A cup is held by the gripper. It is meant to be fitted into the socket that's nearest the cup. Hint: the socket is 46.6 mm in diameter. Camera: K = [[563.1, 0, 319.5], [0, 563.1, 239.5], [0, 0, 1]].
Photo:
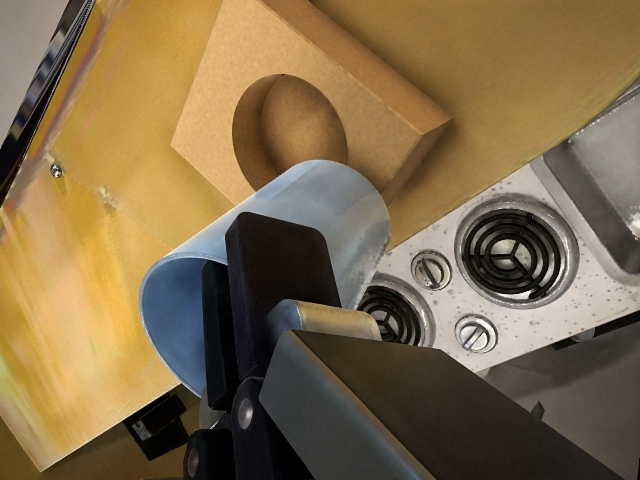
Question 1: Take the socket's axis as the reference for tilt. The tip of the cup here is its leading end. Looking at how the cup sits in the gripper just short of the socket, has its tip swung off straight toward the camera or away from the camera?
Its tip has swung 3.1° away from the camera.

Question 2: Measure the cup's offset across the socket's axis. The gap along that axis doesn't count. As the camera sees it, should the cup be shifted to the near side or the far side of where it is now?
the far side

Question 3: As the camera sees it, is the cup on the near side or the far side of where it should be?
the near side

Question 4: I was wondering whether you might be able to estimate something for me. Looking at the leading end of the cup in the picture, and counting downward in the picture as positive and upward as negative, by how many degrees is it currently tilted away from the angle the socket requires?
-9.3°

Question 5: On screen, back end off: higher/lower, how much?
Lower, 9.3°

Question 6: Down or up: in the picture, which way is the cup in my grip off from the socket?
down
